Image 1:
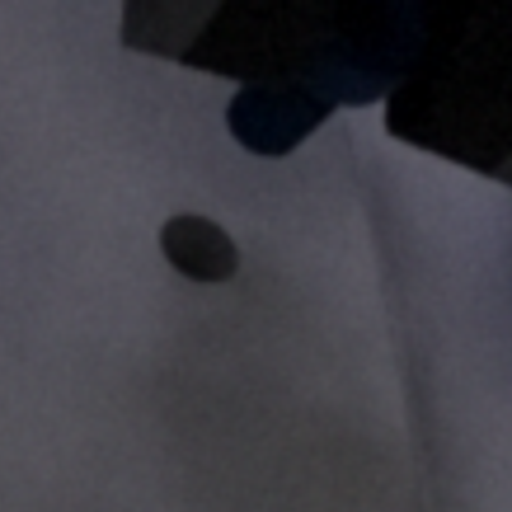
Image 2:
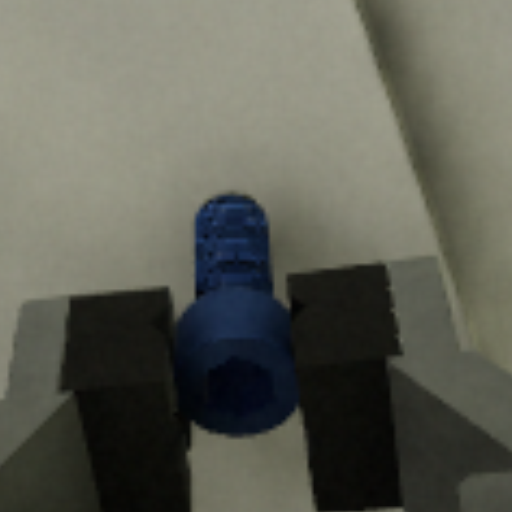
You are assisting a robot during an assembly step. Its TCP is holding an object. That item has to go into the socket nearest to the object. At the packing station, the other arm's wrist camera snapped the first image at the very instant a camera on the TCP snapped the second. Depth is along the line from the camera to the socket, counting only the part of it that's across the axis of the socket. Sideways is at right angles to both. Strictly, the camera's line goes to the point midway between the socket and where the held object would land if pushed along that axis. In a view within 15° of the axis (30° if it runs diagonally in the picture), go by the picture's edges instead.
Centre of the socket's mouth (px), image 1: (200, 247)
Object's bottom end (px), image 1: (263, 122)
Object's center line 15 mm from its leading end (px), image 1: (315, 69)
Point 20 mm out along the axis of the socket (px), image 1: (268, 152)
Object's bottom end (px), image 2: (231, 222)
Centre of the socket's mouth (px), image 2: (231, 228)
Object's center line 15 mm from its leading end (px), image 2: (234, 305)
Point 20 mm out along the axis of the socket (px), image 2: (233, 293)
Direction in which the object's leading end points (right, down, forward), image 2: [0.04, -0.52, 0.85]
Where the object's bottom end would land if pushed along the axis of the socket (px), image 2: (229, 173)
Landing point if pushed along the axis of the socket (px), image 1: (208, 202)
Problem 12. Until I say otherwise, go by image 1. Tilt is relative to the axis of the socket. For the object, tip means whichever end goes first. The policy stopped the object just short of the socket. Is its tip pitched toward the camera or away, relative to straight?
Its tip is pitched away from the camera.
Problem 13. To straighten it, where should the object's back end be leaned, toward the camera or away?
It should be leaned away from the camera.
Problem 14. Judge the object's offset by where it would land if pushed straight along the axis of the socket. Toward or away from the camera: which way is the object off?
Away from the camera
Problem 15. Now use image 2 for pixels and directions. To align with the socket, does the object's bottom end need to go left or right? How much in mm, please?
0.0 mm
